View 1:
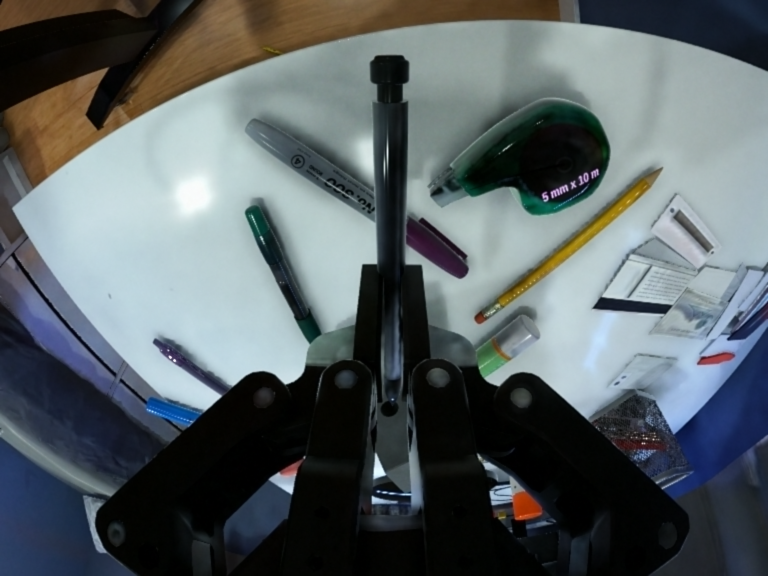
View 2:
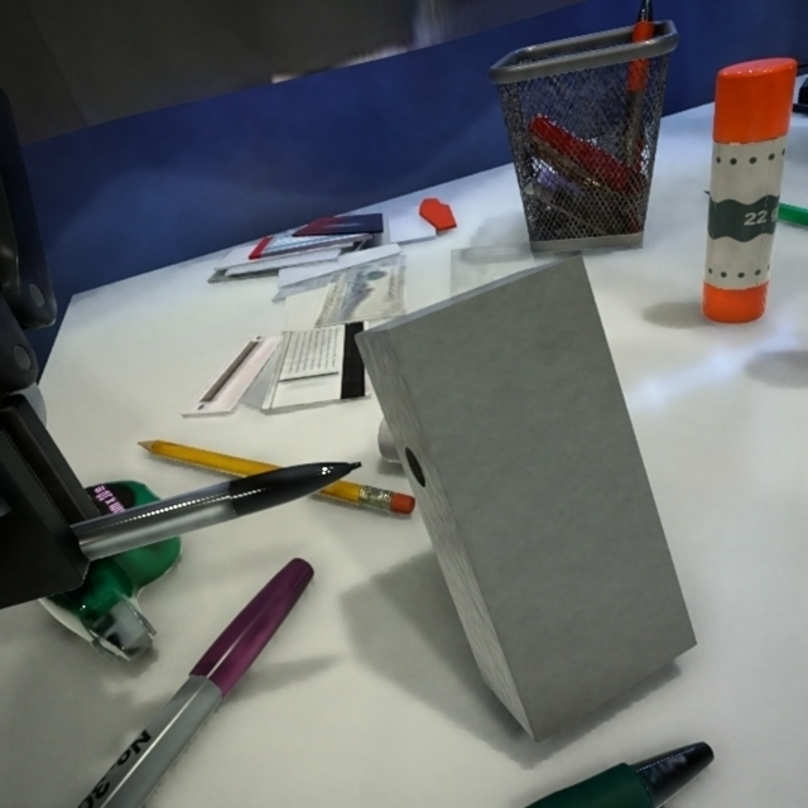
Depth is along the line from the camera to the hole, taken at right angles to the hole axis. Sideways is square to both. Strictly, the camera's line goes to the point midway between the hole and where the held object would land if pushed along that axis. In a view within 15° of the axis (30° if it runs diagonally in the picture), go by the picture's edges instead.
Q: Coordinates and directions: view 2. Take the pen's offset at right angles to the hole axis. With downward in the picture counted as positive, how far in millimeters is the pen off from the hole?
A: -5.6 mm
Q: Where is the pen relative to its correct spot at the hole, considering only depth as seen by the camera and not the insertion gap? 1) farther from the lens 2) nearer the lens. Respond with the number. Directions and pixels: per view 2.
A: 1
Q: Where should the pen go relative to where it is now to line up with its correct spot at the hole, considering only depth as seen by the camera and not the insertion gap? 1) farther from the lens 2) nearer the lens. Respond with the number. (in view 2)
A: 2
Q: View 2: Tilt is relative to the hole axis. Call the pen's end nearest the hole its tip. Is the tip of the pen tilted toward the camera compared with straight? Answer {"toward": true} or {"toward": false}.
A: {"toward": true}
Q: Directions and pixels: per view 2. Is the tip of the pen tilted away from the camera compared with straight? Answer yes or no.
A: no
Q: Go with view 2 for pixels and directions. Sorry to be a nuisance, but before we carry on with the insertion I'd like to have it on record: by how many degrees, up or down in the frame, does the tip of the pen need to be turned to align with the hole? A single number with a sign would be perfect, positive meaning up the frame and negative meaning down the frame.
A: +9°
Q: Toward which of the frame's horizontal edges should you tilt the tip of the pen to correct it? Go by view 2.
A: Toward the top edge
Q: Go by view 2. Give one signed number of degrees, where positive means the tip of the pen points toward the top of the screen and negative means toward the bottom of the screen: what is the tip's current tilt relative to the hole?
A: -9
